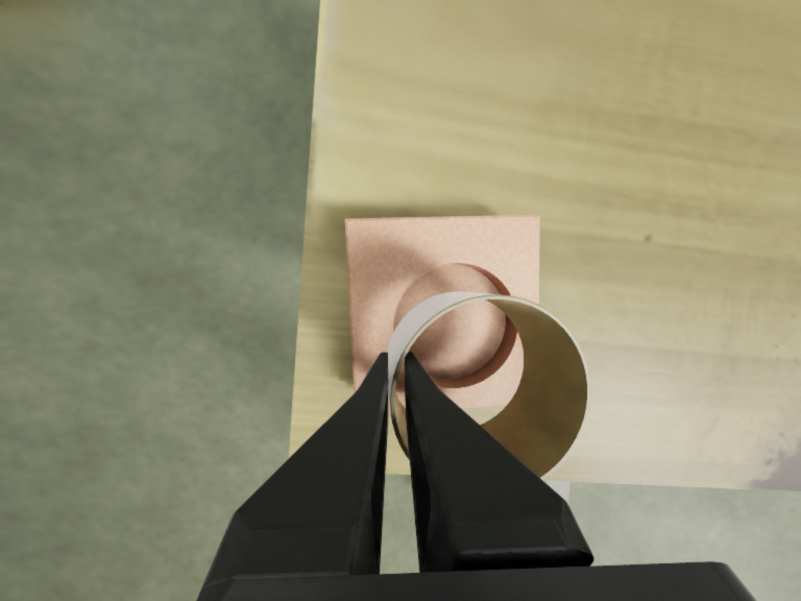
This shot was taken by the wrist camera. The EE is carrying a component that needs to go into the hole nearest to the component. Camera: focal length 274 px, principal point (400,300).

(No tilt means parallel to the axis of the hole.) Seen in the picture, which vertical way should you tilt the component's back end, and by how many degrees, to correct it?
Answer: Down, 2°
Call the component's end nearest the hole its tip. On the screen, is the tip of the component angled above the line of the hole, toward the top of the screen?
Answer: No
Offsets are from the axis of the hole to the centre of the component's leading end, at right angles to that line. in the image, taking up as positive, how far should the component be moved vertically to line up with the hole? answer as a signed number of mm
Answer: +16 mm
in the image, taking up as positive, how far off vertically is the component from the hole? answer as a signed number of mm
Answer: -16 mm
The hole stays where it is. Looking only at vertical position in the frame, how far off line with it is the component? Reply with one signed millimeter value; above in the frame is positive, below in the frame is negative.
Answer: -16 mm
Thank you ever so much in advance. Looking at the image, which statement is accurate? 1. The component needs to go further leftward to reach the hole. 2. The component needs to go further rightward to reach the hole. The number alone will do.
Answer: 2
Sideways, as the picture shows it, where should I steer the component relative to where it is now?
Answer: Further right
